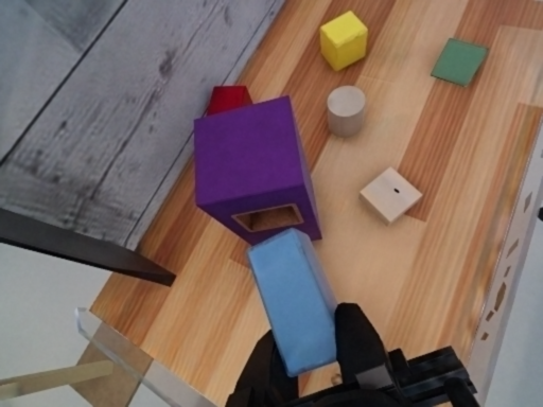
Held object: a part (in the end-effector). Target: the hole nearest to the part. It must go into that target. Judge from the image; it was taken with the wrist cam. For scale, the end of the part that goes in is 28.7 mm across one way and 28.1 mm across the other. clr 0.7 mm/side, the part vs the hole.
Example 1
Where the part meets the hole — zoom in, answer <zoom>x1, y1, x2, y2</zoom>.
<zoom>180, 150, 410, 380</zoom>
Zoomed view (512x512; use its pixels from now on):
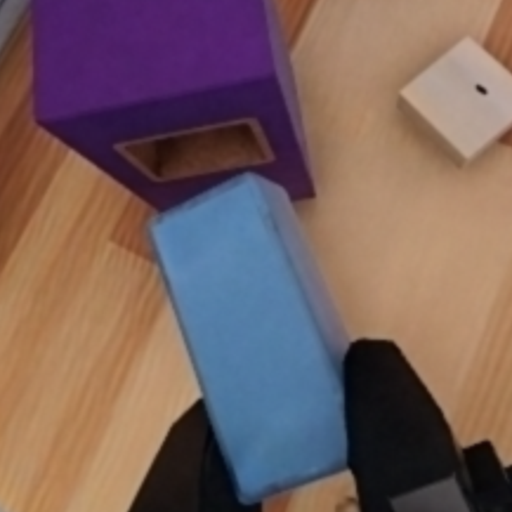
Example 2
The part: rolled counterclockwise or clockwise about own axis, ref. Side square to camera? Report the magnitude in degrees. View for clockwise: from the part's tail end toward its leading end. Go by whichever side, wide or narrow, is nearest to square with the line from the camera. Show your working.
Across its leading end, its midline runs from x=167, y=225 to x=268, y=176
Square to the camera, that would run from x=162, y=223 to x=271, y=180
So it's rolled about 17° counterclockwise
Answer: Counterclockwise, 17°
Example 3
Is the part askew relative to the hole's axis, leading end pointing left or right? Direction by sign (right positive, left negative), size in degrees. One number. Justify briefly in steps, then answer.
Leading end at x=216, y=201
50 mm back along its center line: x=301, y=417
If it were straight, that would be at x=245, y=432
The difference has a component of 56.9 px right
At about 4.75 px/mm, that's 56.9 / 4.75 = 12.0 mm
Its tail end leans asin(12.0 / 50) = 14° that way, so its leading end points left
Answer: -14
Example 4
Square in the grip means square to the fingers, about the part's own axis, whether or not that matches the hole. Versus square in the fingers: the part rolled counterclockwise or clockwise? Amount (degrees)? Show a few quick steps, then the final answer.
Across its leading end, its midline runs from x=167, y=225 to x=268, y=176
Square in the fingers, that would run from x=166, y=225 to x=268, y=177
So it's rolled about 1° counterclockwise
Answer: Counterclockwise, 1°
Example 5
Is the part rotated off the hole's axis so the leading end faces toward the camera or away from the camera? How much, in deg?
0°
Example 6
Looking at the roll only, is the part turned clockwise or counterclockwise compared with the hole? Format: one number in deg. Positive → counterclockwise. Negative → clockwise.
10
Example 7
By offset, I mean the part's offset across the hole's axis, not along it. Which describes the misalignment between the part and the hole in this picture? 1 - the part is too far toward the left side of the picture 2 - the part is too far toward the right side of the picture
2
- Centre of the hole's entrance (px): x=199, y=153
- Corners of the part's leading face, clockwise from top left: x=140, y=221, x=249, y=167, x=284, y=184, x=189, y=230
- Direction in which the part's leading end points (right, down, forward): [-0.35, -0.86, 0.36]
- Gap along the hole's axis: 12.7 mm
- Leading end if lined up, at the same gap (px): x=205, y=203
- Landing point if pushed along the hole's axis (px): x=210, y=151
